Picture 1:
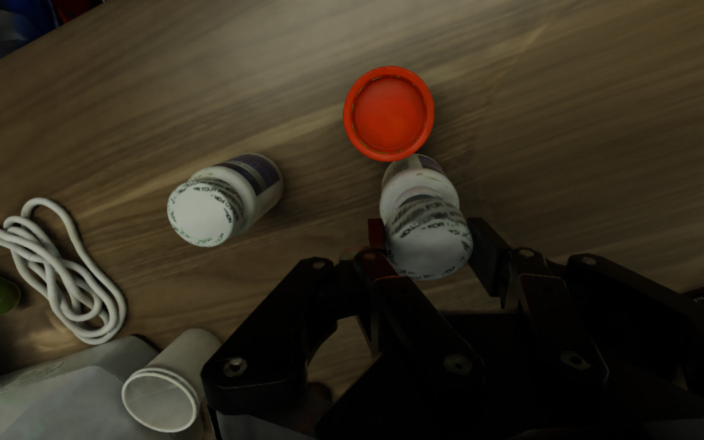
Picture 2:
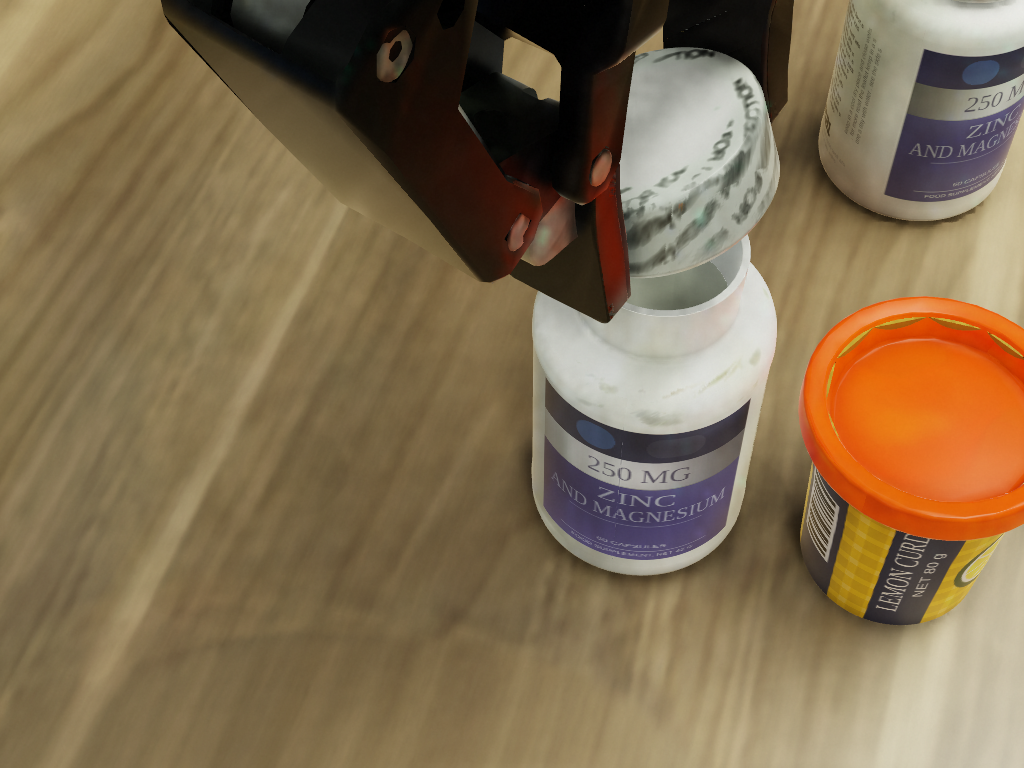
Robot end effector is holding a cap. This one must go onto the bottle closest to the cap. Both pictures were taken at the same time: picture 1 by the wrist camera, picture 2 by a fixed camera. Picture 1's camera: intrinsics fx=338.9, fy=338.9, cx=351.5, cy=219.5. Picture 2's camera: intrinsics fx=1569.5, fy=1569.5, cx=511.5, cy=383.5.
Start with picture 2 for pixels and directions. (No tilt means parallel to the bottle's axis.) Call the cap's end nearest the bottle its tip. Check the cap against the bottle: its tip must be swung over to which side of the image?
Left
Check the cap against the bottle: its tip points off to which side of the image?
Right
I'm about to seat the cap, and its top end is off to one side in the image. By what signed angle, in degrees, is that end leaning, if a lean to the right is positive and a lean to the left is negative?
-20°
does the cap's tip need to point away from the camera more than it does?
yes
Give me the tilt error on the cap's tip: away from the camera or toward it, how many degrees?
Toward the camera, 5°
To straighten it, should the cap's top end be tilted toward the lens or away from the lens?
Toward the lens, 5 degrees.
